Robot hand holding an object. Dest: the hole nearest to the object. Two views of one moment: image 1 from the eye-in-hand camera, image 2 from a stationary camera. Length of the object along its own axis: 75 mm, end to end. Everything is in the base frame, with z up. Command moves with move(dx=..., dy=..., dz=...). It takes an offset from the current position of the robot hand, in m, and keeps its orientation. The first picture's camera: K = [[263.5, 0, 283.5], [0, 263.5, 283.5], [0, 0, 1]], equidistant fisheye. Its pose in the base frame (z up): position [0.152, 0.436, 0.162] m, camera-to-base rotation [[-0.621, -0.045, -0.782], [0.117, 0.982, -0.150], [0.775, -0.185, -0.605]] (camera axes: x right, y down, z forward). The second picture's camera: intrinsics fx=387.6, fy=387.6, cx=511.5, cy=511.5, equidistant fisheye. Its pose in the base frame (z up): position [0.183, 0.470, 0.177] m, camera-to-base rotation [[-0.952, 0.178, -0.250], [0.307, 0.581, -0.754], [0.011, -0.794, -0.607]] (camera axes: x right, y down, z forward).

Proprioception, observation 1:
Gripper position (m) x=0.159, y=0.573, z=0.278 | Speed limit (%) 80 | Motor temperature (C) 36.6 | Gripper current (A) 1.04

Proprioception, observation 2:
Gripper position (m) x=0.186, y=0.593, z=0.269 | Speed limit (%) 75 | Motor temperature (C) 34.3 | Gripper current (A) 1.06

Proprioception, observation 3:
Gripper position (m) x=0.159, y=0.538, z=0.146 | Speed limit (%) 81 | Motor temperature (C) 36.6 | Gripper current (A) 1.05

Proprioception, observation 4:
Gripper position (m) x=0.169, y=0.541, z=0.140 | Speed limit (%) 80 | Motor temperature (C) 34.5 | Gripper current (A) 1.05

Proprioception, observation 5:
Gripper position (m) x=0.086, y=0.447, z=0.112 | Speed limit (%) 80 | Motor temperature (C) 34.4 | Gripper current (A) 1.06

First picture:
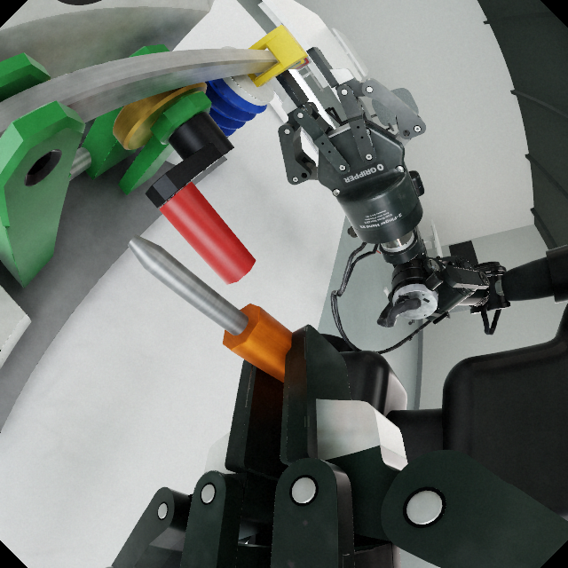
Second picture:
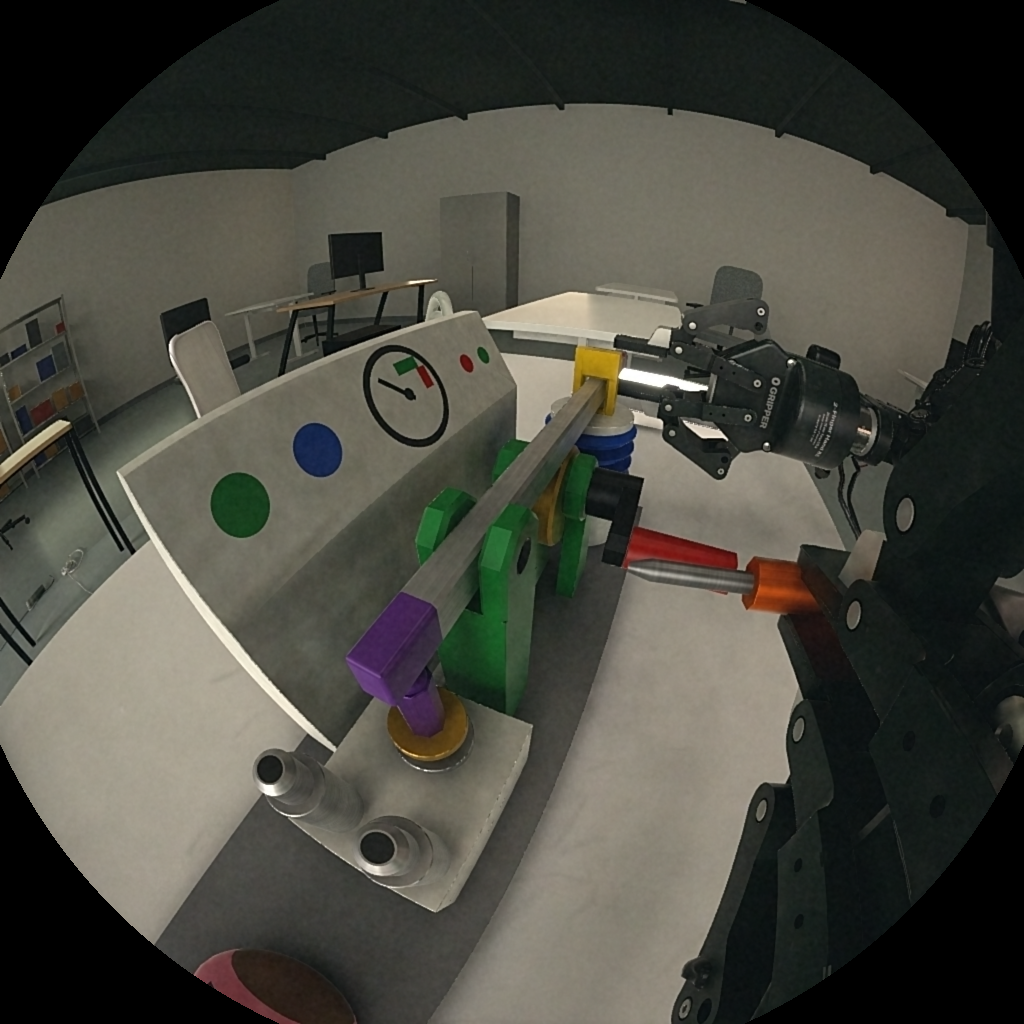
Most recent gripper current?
1.06 A
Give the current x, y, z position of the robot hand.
x=0.086, y=0.447, z=0.112
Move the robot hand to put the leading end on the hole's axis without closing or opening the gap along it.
move(dx=0.003, dy=0.003, dz=-0.003)
